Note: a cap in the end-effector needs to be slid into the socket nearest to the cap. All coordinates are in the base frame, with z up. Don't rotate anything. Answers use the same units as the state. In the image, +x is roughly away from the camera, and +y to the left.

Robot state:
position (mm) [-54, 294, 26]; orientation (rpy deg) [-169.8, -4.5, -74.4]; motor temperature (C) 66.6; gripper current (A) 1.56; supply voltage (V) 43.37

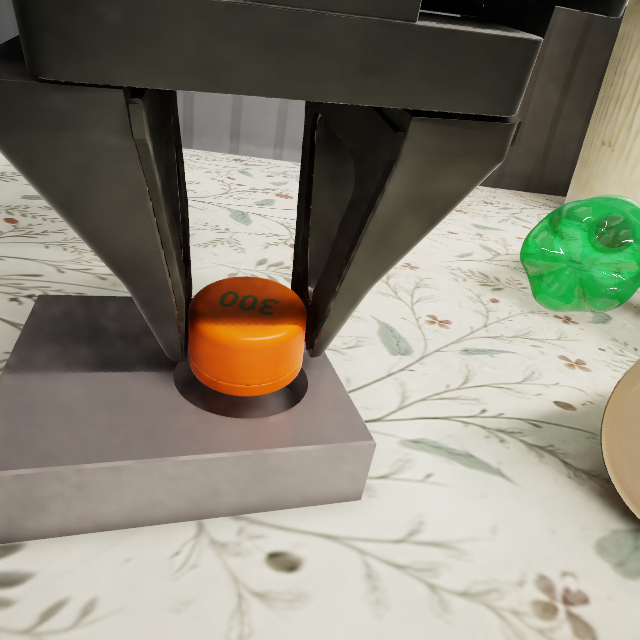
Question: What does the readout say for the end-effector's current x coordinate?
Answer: -54
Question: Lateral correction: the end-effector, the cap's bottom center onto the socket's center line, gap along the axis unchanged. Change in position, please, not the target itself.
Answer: [-2, 0, 0]
